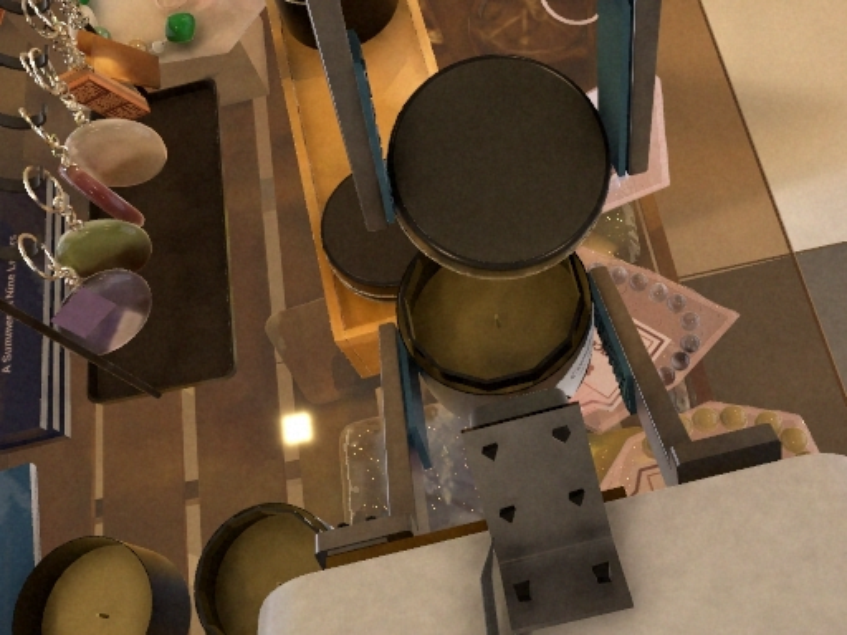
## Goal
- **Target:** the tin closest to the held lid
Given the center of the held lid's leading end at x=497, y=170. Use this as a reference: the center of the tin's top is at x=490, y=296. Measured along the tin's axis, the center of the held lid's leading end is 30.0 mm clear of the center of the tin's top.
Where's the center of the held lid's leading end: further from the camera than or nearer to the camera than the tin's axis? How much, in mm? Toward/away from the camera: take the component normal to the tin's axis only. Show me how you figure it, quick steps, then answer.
Bottom at x=497, y=170, tin at x=490, y=296
Gap along the axis ≈ 30.0 mm
Pushed straight on, it lands at x=506, y=218
Its miss has a component of 72.1 px further from the camera
Scale that way ≈ 2.73 px/mm
Offset = 72.1 / 2.73 = 26.4 mm
So: 26.4 mm further
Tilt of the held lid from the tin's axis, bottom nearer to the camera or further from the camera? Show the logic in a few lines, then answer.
Bottom at x=497, y=170
10 mm back along its center line: x=499, y=159
If it were straight, that would be at x=493, y=151
The difference has a component of 8.0 px nearer to the camera
At about 2.91 px/mm, that's 8.0 / 2.91 = 2.7 mm
Its top leans asin(2.7 / 10) = 16° that way, so its bottom points further from the camera
So: further
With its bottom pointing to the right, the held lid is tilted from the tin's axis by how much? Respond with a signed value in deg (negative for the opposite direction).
-6
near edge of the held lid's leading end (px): x=518, y=278
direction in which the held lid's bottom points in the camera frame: [0.02, 0.15, 0.99]
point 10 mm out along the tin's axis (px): x=486, y=283
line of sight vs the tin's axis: 25°
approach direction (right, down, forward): [0.18, 0.38, 0.91]
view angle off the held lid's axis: 18°
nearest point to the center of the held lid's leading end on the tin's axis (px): x=478, y=254
